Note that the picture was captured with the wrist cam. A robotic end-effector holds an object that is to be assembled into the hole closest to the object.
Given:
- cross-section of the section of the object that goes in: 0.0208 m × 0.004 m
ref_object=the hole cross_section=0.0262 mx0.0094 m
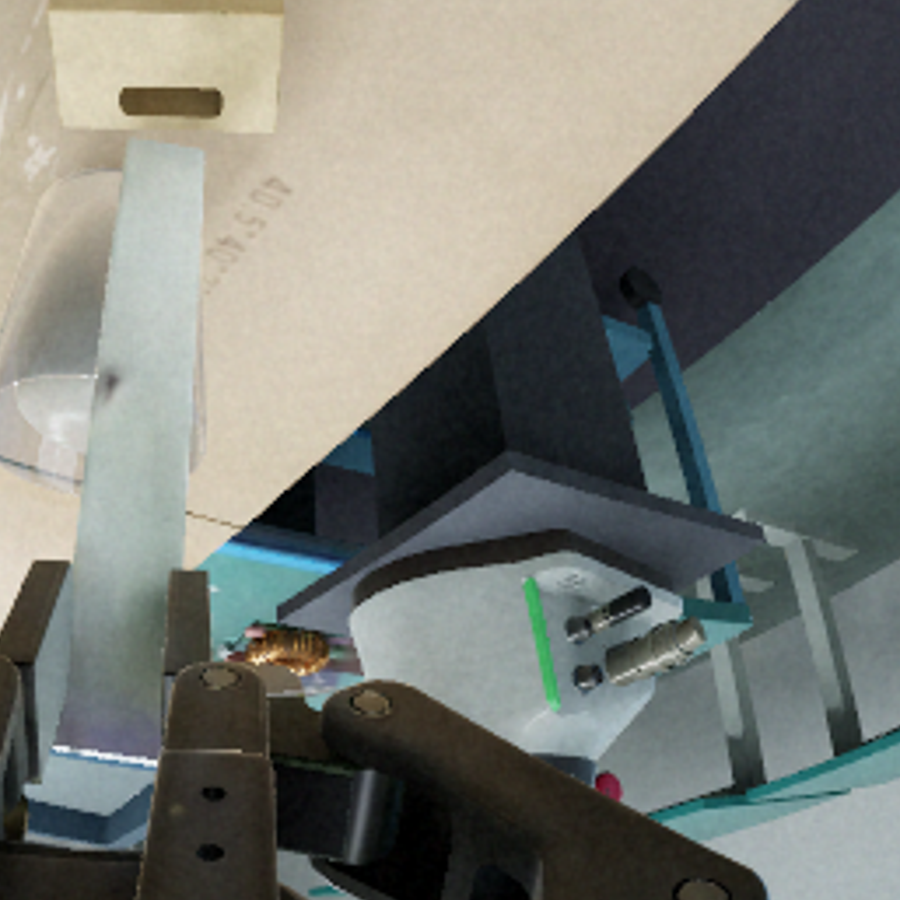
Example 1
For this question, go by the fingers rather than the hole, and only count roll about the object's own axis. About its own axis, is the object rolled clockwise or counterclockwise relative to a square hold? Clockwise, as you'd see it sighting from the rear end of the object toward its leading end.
Clockwise
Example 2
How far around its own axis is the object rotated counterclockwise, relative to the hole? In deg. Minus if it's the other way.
-7
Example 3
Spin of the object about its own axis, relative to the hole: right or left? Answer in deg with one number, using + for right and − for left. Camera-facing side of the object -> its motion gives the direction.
7
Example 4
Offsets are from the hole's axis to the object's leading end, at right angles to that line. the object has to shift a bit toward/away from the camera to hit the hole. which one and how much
toward, 13.7 mm
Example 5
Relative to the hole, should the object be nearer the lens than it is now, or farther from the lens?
Nearer
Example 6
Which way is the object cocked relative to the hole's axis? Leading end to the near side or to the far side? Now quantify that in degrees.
Near side, 1 degree
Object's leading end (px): [165, 147]
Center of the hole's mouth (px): [170, 102]
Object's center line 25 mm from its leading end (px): [158, 216]
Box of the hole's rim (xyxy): [118, 86, 223, 118]
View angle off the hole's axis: 38 degrees
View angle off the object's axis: 42 degrees
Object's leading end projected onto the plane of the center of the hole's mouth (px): [166, 143]
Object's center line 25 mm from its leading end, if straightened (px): [158, 215]
